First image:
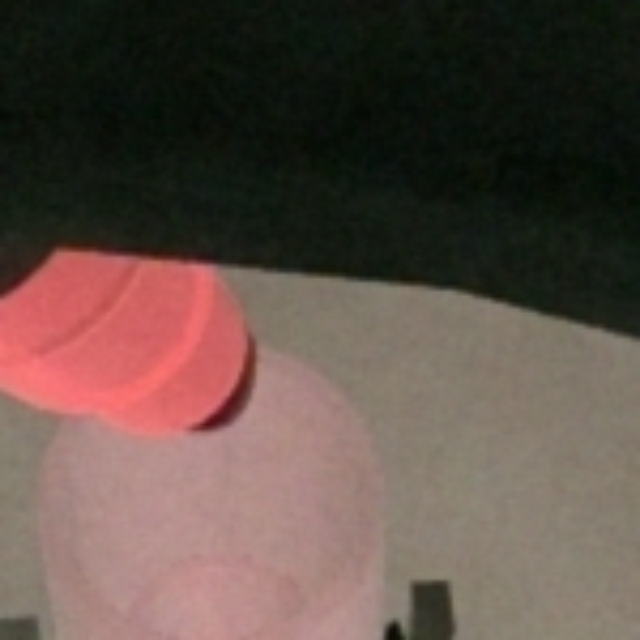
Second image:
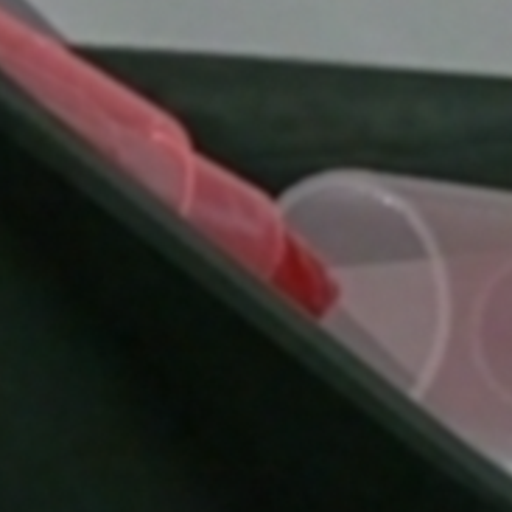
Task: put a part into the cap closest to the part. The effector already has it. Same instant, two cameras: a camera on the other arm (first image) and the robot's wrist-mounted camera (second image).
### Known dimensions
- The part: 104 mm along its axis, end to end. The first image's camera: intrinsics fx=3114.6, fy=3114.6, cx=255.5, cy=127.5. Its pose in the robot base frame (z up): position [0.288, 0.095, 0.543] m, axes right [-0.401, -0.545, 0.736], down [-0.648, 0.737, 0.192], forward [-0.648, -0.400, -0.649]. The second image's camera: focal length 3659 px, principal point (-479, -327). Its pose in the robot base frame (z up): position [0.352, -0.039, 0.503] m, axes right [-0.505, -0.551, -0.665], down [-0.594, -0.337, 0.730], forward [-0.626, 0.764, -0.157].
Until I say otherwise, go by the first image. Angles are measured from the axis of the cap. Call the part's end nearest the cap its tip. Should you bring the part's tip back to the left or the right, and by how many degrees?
The left, 17°

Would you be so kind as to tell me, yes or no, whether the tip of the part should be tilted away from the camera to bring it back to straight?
No

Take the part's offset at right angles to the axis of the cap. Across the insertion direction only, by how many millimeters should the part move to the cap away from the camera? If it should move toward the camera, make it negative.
-2.1 mm

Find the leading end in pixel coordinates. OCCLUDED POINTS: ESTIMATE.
(227, 400)

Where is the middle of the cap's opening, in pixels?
(210, 496)

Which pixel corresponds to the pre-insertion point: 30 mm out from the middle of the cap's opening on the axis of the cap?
(182, 82)

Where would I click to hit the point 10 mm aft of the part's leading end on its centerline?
(131, 315)

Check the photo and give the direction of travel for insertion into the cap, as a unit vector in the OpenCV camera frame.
[0.01, 0.48, 0.87]

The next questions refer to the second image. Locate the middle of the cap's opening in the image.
(341, 306)

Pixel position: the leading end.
(329, 310)

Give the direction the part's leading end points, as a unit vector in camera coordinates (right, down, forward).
[0.80, 0.43, 0.42]

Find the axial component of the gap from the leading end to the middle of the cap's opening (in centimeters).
0.38 cm

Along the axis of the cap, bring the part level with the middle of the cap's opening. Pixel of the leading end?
(379, 316)

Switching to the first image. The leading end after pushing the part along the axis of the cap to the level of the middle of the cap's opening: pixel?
(229, 442)
